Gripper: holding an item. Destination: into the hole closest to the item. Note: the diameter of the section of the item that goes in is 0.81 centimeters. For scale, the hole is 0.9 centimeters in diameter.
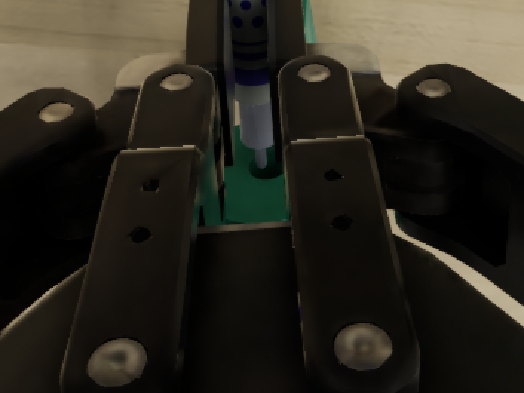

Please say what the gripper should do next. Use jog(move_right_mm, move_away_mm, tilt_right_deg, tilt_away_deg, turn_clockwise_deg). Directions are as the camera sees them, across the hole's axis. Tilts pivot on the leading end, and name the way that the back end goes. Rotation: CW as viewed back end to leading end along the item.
jog(1.5, 0.0, -7, -3, 0)
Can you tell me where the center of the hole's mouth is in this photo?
[268, 165]
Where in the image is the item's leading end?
[261, 167]
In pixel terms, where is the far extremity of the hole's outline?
[265, 152]
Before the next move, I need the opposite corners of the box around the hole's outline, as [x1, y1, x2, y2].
[248, 151, 288, 180]
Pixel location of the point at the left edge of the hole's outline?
[248, 170]
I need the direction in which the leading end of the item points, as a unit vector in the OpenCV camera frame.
[0.03, 0.88, 0.47]
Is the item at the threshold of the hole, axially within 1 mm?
yes
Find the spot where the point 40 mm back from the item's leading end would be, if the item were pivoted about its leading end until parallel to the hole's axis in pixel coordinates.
[227, 21]
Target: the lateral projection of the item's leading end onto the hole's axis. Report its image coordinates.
[268, 165]
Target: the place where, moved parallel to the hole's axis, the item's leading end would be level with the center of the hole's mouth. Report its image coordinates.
[261, 167]
